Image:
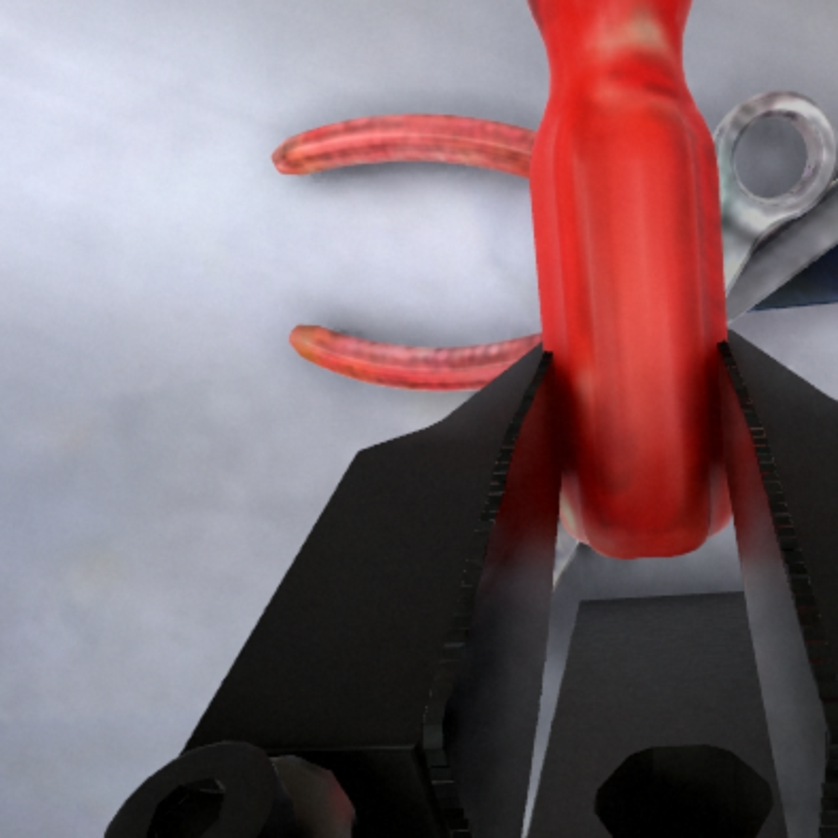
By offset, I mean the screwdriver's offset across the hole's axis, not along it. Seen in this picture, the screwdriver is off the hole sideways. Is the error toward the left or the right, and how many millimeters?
Toward the left, 1.8 mm
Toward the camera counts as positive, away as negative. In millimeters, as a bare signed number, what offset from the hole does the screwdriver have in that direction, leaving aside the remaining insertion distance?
2.0
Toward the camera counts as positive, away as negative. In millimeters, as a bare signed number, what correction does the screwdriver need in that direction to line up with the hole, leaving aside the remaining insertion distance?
-2.0
